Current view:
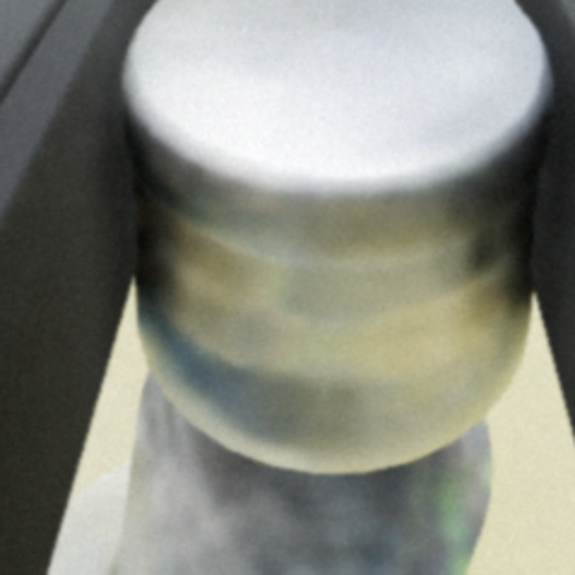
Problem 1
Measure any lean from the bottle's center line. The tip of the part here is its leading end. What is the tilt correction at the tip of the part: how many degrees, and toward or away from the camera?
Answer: 3° away from the camera

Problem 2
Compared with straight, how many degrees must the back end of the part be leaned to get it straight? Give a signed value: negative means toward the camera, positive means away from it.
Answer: -3°

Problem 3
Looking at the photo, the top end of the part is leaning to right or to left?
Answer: left

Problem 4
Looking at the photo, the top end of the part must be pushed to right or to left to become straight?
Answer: right

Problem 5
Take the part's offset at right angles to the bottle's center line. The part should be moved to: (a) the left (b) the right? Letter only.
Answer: b

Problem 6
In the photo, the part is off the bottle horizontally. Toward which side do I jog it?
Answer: The right side

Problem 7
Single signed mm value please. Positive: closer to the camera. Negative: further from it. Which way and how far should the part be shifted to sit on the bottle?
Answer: 3.0
